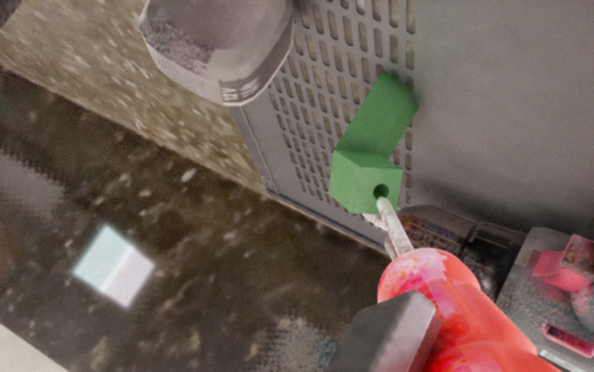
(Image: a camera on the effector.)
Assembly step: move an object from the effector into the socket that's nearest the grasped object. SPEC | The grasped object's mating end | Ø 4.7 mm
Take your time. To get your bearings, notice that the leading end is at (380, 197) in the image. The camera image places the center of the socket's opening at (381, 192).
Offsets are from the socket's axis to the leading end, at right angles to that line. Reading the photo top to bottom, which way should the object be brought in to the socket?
Toward the top
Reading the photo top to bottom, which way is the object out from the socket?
Toward the bottom
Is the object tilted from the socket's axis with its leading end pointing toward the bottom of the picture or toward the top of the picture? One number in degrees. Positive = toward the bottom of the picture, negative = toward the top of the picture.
+2
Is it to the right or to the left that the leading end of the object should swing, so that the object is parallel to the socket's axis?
left
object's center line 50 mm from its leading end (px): (400, 239)
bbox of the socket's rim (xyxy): [373, 183, 388, 200]
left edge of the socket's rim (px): (372, 192)
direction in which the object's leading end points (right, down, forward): [0.00, -0.23, 0.97]
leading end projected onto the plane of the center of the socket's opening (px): (378, 196)
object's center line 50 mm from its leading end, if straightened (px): (445, 244)
